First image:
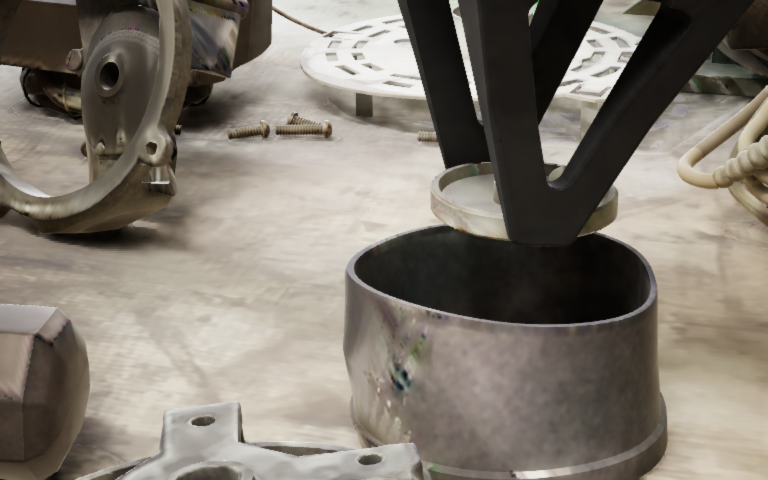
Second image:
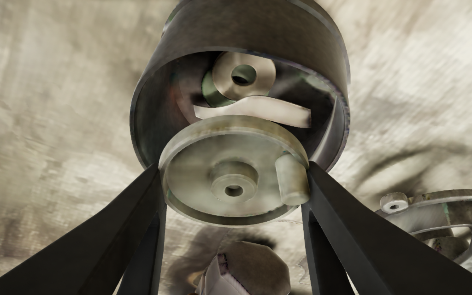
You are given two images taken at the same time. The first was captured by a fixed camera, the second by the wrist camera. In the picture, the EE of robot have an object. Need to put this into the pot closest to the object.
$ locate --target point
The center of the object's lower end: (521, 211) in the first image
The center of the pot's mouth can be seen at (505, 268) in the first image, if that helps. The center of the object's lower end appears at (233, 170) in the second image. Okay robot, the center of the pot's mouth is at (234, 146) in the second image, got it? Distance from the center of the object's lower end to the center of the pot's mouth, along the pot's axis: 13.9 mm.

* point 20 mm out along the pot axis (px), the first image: (511, 187)
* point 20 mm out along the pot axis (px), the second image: (235, 192)
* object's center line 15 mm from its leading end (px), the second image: (232, 211)
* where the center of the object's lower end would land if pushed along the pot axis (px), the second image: (233, 139)
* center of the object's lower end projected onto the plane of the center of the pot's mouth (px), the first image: (517, 267)
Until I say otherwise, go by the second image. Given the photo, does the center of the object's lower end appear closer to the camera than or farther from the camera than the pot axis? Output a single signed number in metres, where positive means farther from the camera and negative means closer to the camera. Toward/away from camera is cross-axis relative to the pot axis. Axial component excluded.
-0.003
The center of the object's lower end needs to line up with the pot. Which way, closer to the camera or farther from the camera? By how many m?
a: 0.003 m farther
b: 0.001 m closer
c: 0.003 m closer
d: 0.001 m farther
a
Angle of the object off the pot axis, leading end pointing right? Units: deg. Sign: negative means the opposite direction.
1
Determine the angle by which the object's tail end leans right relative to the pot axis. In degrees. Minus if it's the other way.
-1
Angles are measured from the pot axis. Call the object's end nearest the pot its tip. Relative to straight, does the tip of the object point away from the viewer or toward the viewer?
toward
